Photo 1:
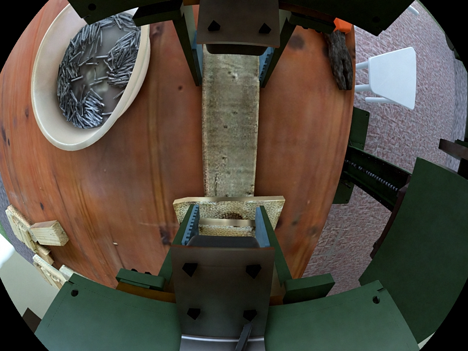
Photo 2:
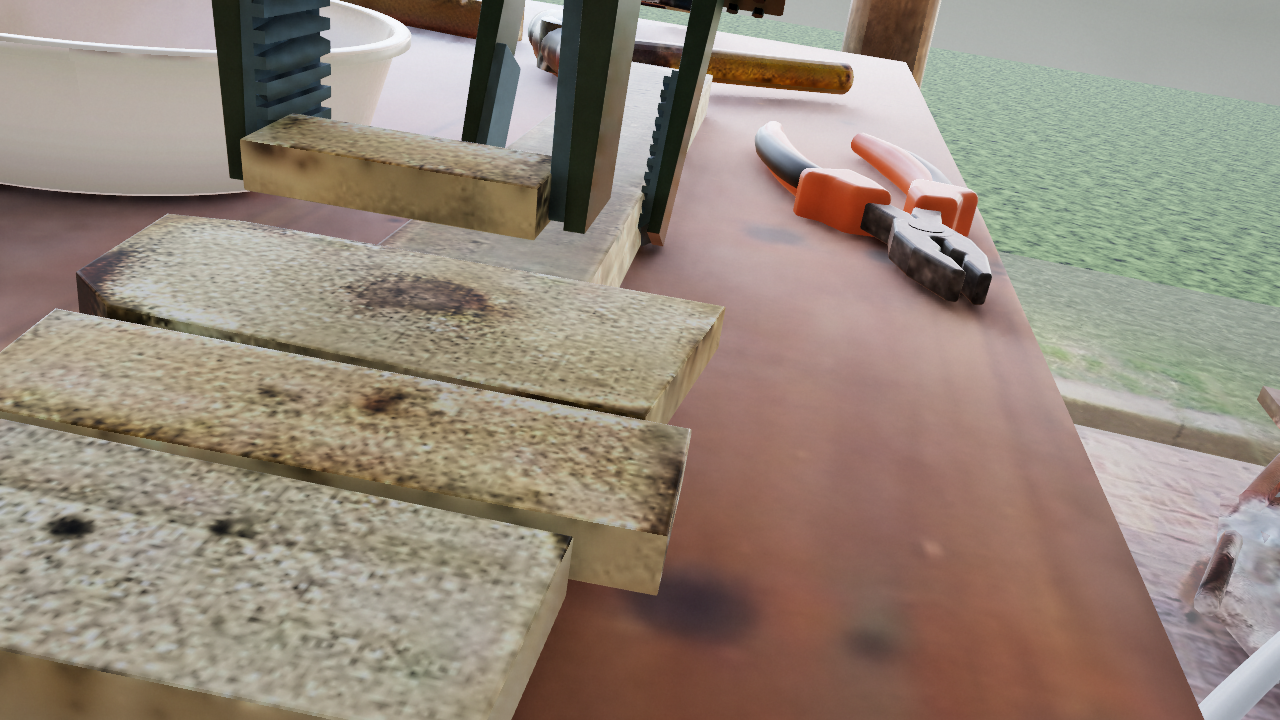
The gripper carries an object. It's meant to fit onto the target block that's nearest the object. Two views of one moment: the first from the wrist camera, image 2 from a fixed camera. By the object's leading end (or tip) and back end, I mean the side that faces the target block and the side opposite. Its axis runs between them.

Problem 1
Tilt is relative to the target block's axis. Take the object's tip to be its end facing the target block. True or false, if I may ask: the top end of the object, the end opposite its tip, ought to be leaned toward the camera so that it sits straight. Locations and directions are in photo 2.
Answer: False

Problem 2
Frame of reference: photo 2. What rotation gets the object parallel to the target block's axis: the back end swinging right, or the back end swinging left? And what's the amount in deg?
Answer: Right, 3°

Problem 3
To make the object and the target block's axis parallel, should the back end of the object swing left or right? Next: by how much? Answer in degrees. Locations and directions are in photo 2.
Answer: Right, 3°

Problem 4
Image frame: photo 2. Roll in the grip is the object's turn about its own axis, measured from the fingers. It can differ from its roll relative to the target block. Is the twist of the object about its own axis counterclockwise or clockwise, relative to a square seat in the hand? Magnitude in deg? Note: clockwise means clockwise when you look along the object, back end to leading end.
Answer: Clockwise, 1°

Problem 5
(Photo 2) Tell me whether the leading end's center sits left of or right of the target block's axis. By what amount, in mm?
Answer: Right, 0.3 mm

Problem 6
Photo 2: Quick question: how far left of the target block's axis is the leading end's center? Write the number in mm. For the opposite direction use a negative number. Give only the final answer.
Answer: -0.3

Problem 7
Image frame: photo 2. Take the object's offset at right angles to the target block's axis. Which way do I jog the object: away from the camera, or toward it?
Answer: toward

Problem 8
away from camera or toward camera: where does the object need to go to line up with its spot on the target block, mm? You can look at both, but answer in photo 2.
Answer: toward camera, 8.4 mm

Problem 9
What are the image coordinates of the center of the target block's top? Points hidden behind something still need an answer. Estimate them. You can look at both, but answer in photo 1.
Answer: x=229, y=223

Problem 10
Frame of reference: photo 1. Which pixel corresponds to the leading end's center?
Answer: x=226, y=225

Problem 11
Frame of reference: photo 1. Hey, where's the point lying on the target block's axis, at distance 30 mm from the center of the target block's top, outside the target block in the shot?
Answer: x=229, y=244

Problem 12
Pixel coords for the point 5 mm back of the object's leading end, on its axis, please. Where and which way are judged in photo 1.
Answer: x=226, y=229

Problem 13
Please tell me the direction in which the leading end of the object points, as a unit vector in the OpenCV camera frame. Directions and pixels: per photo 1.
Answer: [-0.02, -0.45, 0.90]

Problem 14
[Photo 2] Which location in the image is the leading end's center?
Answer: x=408, y=199

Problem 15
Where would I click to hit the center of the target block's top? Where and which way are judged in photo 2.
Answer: x=401, y=300

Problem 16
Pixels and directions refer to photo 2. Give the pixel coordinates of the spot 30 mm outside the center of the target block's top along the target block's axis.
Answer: x=409, y=120

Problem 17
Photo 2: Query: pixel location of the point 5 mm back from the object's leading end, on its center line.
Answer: x=407, y=170

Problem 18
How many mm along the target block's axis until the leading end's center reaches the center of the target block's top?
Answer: 14.9 mm

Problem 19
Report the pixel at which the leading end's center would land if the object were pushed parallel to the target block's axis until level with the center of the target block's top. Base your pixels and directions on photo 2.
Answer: x=404, y=282

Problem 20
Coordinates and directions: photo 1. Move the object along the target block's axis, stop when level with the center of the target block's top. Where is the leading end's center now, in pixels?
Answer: x=226, y=216

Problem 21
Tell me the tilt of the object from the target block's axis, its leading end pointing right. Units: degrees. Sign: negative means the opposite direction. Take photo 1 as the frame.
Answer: 1

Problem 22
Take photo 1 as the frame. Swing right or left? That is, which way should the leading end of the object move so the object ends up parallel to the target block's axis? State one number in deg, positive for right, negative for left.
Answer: -1
